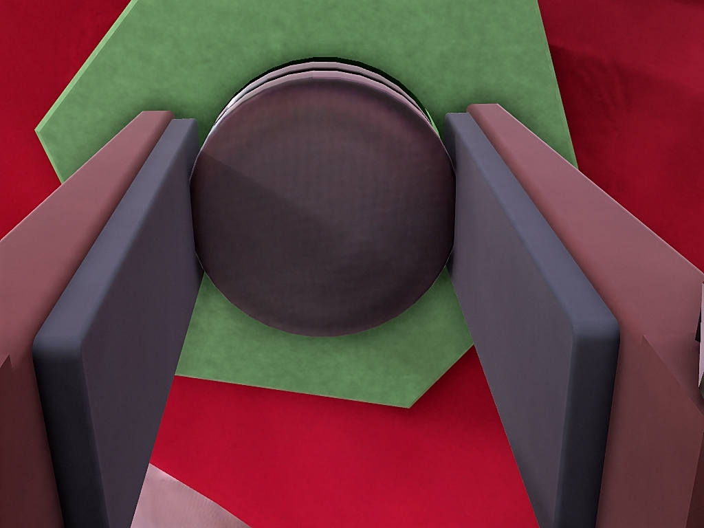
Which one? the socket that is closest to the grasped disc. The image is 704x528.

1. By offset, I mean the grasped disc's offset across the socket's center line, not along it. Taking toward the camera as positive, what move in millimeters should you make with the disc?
-1.9 mm
